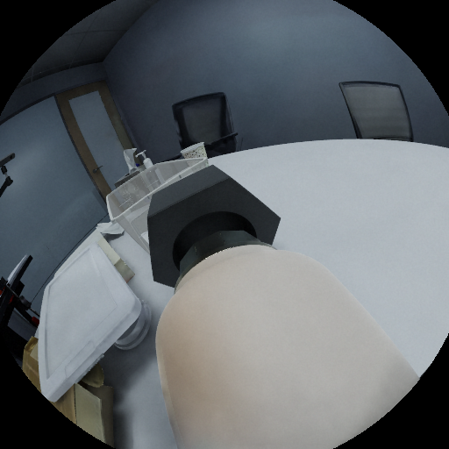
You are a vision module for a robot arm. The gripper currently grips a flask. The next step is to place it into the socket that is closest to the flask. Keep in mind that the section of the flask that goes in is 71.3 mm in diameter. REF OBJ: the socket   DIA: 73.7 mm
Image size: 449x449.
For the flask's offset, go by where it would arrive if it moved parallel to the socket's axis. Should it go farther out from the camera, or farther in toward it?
Farther out from the camera, 11.8 mm.
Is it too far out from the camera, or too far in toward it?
Too far in toward the camera, 11.8 mm.
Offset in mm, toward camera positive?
11.8 mm
